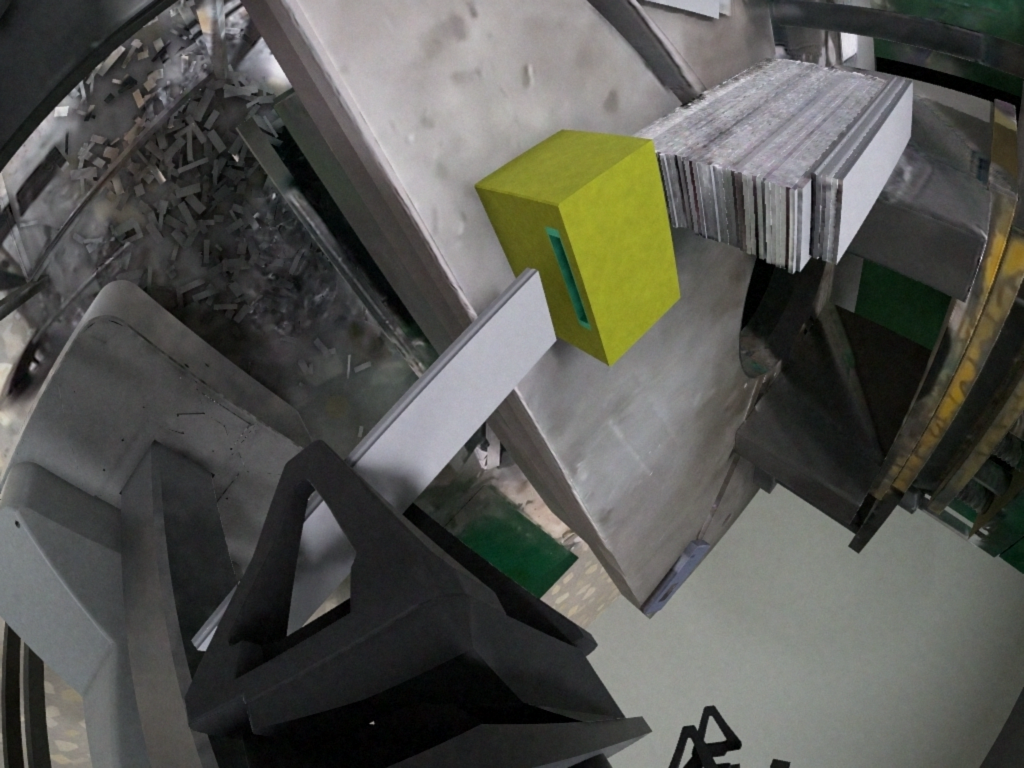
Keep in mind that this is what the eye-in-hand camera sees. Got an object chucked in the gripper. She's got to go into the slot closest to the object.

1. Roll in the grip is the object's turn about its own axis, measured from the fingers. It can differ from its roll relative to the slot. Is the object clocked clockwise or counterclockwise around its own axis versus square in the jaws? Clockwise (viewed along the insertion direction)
clockwise
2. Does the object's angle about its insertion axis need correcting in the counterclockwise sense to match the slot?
Yes.
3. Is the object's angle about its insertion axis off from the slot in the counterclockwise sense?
No.
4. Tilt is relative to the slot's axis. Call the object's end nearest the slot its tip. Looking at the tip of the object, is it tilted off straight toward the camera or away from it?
Away
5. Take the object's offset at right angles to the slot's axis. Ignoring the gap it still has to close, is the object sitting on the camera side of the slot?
No
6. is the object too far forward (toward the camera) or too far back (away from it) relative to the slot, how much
too far back, 4 mm
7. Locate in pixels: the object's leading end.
(543, 306)
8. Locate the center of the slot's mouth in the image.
(570, 281)
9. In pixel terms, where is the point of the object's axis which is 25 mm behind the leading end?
(494, 359)
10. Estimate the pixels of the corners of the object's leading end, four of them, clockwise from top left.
(528, 266), (538, 270), (556, 340), (548, 335)
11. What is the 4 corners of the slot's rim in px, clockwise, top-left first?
(548, 234), (559, 237), (588, 324), (578, 319)
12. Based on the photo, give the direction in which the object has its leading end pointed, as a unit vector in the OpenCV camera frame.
[0.64, -0.72, 0.26]
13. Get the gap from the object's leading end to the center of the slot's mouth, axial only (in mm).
11
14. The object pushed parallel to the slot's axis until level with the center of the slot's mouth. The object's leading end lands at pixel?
(566, 286)
